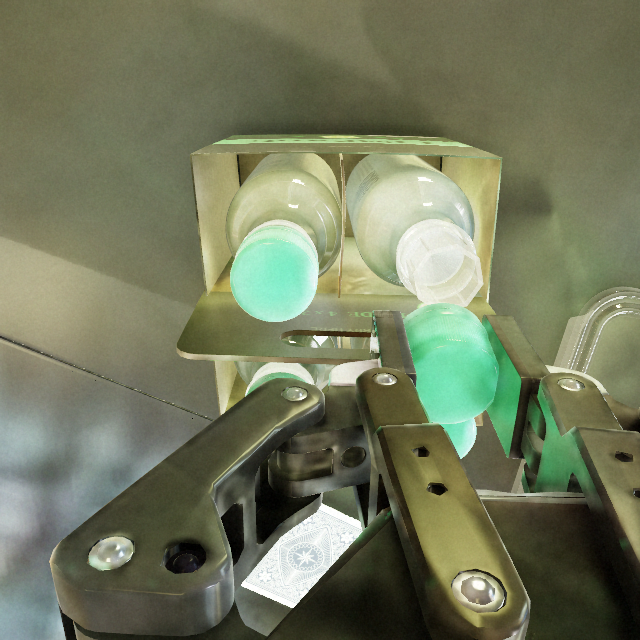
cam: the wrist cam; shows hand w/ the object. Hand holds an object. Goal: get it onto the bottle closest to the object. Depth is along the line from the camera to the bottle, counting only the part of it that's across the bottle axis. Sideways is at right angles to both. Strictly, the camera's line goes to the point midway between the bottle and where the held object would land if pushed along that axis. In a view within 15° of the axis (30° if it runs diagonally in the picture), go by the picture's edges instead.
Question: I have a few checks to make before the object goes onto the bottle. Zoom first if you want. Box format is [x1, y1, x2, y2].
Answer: [290, 170, 570, 450]
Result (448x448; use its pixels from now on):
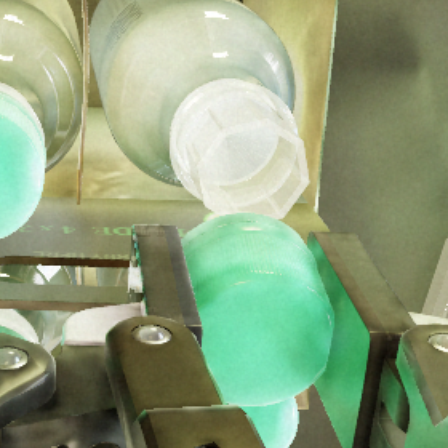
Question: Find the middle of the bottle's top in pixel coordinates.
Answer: (253, 174)
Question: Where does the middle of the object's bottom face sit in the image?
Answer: (237, 275)
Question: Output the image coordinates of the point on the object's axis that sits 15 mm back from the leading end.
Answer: (251, 325)
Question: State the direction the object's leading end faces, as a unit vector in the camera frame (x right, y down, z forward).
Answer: [0.03, -0.50, 0.87]
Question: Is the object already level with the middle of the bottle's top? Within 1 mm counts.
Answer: No
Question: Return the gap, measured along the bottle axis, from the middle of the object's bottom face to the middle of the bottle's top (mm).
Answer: 15.5
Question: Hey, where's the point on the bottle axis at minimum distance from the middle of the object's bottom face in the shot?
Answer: (271, 200)
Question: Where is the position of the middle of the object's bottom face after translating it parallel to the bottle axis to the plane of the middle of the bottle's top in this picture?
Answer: (222, 243)
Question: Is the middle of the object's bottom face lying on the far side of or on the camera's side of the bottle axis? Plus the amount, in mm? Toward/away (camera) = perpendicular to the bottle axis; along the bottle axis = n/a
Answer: 9.2 mm to the far side
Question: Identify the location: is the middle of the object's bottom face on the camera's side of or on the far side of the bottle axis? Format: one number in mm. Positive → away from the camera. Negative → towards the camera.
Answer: 9.2
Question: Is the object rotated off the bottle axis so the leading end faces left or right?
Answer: Right
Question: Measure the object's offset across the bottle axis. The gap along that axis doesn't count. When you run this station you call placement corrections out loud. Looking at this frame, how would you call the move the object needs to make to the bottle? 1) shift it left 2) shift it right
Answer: 2
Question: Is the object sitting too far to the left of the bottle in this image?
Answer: Yes
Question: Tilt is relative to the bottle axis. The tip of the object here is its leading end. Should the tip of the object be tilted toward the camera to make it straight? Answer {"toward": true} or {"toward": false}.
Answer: {"toward": false}
